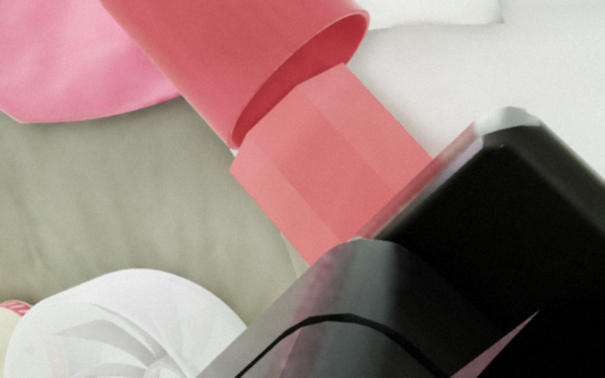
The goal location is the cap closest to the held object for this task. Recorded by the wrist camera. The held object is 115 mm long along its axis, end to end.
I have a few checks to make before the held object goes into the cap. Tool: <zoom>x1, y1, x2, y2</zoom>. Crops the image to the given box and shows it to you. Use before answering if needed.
<zoom>90, 0, 430, 340</zoom>
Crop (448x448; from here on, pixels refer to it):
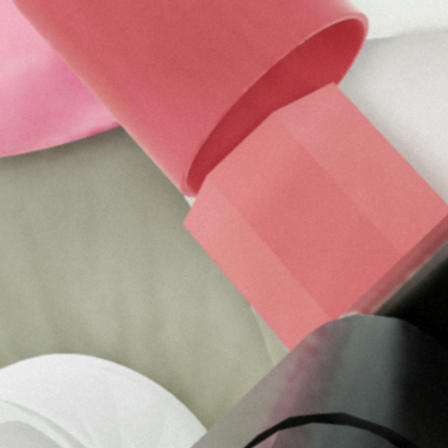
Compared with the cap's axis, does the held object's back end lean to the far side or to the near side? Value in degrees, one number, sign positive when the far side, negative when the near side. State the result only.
-3
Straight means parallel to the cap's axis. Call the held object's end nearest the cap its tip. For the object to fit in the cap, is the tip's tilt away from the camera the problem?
Yes
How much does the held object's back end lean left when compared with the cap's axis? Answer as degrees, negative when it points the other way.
2
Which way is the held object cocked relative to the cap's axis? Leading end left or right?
right
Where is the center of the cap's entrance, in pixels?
(277, 110)
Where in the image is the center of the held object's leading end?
(267, 160)
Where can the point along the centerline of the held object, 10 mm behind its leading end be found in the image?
(316, 215)
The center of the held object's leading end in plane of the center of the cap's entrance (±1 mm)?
no
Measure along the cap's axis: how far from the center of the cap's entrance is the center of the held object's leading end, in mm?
4.3 mm
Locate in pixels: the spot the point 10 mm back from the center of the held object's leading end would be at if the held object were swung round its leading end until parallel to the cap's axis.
(318, 214)
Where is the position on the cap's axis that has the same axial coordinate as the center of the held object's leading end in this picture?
(298, 132)
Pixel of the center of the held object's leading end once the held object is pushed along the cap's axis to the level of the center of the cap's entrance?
(246, 138)
